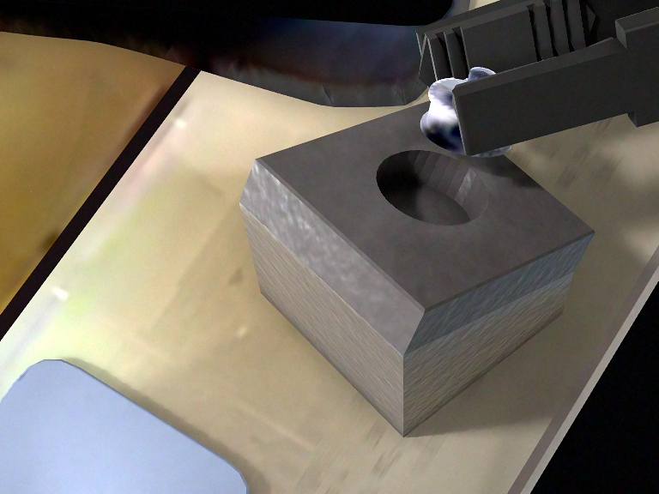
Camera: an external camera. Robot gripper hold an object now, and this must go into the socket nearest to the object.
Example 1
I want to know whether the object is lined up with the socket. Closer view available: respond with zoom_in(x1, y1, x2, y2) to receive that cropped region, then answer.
zoom_in(350, 40, 600, 290)
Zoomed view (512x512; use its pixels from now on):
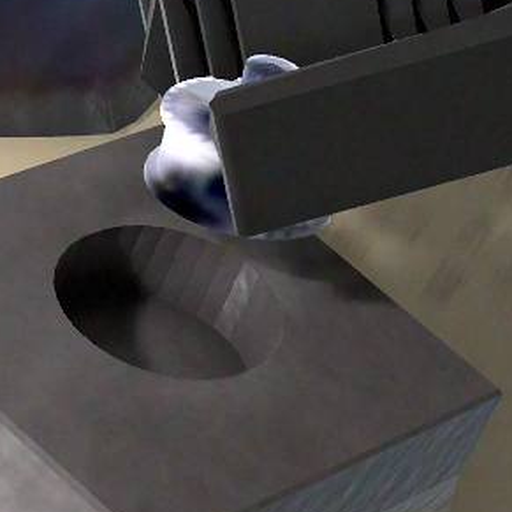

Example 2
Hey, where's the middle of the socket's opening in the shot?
(170, 300)

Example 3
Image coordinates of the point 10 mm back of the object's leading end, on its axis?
(265, 113)

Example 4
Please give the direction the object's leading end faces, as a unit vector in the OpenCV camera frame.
[-0.26, 0.83, 0.49]

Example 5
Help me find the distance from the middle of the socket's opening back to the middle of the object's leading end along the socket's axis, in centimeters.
0.6 cm

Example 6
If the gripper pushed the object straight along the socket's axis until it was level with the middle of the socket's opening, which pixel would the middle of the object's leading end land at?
(218, 234)

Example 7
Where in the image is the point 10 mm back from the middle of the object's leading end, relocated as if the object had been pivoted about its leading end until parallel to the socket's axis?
(271, 121)

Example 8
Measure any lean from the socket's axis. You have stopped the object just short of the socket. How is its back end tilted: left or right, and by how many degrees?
Left, 6°

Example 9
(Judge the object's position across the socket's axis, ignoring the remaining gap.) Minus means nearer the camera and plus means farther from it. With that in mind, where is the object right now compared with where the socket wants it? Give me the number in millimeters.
+16 mm

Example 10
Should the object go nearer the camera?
Yes

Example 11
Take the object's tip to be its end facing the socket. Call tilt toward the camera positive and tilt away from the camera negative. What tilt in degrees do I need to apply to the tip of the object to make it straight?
-7°
